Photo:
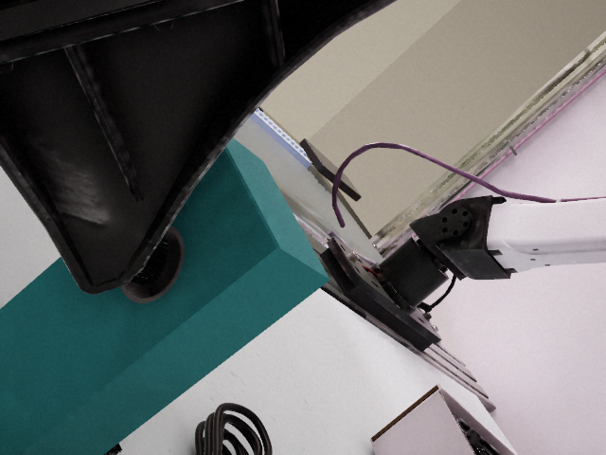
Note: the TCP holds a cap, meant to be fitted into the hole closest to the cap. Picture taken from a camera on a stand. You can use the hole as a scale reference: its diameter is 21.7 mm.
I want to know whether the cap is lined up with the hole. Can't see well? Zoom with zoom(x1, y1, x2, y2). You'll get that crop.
zoom(80, 180, 220, 320)
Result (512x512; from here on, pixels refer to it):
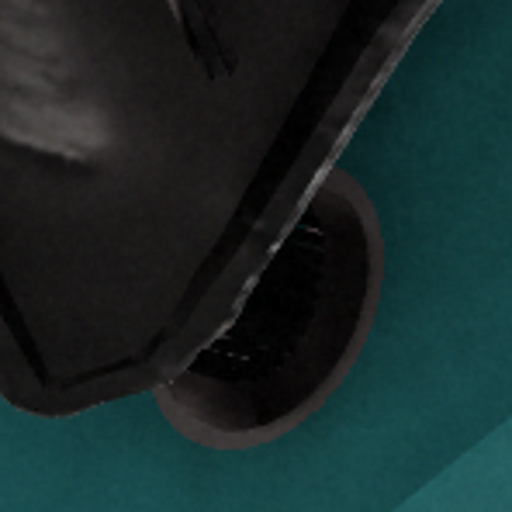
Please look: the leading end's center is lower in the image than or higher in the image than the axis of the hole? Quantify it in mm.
1.1 mm higher
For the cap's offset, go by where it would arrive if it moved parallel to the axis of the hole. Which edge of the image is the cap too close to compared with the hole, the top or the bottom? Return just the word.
top
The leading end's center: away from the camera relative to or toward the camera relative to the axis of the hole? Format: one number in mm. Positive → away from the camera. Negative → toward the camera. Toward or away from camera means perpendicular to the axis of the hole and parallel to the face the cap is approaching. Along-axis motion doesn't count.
-1.6
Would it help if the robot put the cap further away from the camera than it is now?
Yes
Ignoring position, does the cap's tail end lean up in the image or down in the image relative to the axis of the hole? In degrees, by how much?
9° down
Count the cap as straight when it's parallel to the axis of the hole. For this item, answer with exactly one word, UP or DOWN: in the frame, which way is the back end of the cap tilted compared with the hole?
DOWN
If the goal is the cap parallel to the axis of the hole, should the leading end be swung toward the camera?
no
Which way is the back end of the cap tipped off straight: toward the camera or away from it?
The back end is tipped away from the camera.
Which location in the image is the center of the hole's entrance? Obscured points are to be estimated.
(261, 300)
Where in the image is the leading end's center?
(264, 286)
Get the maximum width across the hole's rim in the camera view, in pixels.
273
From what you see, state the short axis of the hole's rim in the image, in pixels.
189
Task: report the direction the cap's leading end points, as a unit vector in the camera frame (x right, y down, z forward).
[0.66, 0.25, 0.71]
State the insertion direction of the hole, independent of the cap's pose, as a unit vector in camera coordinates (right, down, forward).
[0.51, 0.35, 0.79]
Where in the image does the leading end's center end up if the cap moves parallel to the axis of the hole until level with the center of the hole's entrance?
(280, 293)
